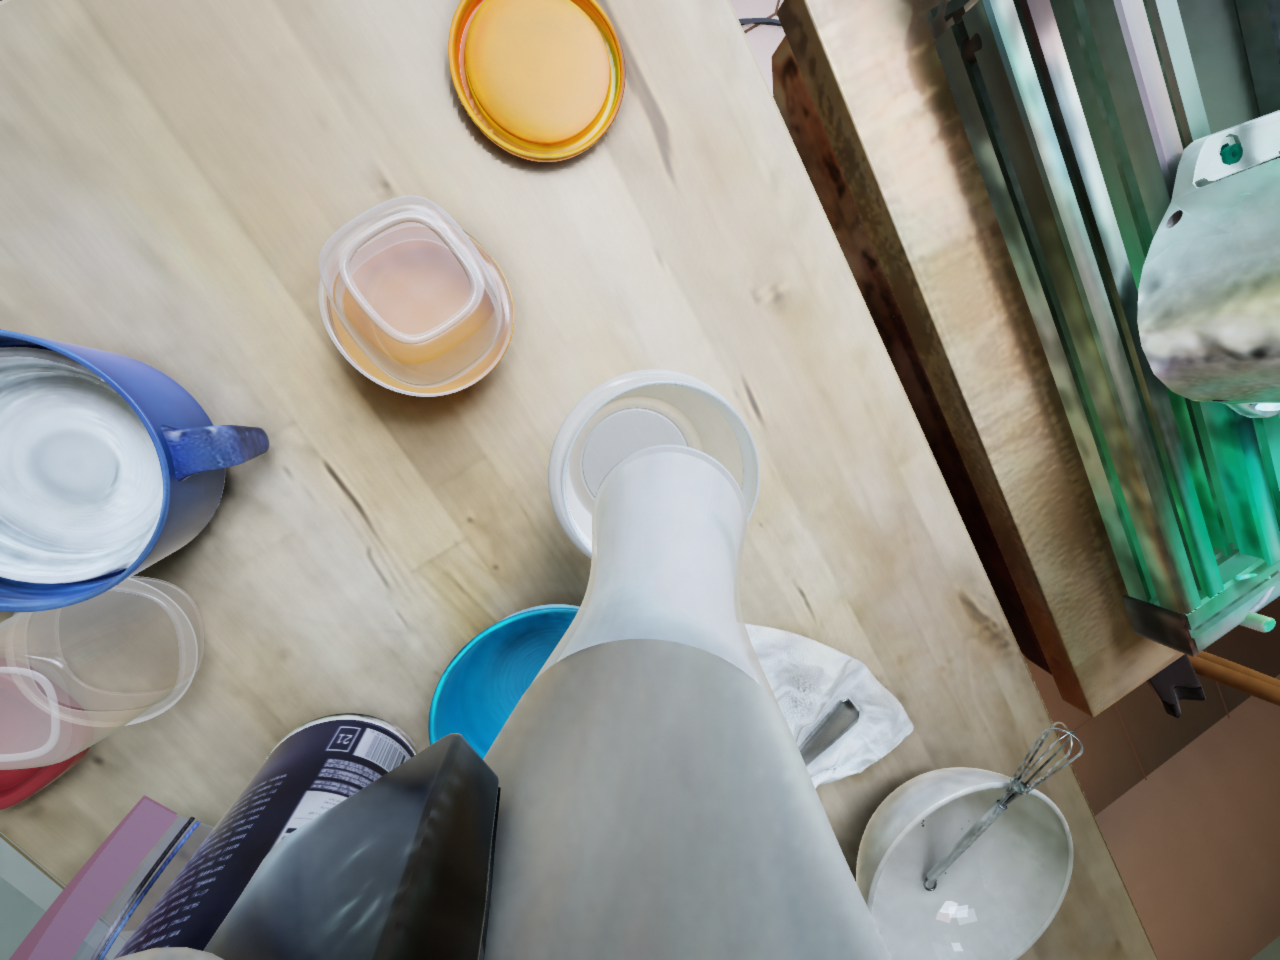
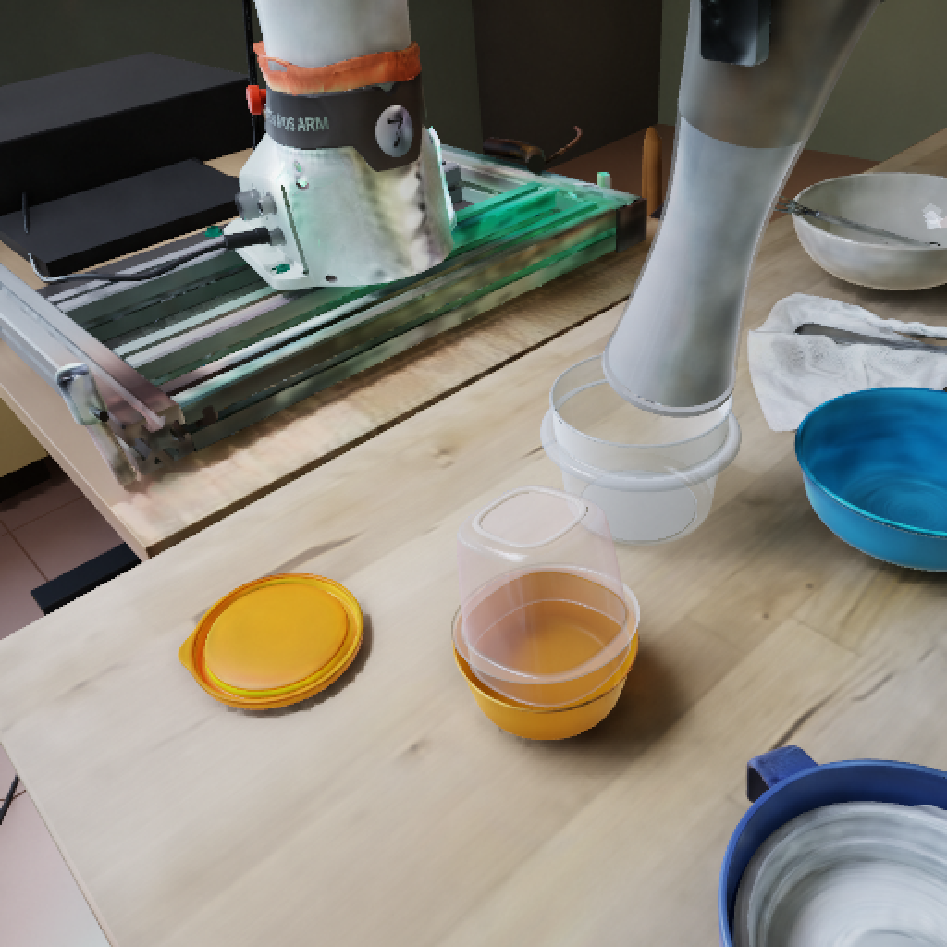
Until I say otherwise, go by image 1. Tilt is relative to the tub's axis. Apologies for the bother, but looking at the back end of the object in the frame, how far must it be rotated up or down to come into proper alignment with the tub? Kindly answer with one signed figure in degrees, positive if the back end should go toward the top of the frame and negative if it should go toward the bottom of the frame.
+5°
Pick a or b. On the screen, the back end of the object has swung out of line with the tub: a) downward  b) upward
a
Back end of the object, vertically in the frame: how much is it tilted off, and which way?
5°, down
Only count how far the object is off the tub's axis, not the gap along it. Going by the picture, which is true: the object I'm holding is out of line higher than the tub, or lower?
lower
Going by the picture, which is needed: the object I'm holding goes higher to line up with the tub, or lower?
higher
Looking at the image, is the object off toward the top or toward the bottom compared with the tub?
It's off toward the bottom of the image.
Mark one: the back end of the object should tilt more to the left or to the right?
right
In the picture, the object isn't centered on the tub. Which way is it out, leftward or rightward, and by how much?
Leftward, 0.8 mm
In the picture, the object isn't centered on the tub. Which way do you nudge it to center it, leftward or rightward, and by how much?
Rightward, 0.8 mm
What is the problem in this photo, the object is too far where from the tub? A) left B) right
A
